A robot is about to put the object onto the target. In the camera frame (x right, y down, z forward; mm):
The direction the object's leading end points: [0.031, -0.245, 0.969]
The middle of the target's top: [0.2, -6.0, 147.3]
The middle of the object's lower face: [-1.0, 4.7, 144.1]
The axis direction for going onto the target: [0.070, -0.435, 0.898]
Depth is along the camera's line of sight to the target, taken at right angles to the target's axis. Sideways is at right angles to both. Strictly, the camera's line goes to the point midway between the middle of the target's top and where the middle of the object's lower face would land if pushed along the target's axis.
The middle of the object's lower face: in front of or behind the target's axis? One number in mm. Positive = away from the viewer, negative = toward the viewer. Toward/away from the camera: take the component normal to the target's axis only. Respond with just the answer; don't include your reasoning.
8
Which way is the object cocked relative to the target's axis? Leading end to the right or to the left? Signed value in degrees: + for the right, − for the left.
0
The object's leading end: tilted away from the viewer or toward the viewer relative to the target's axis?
Away
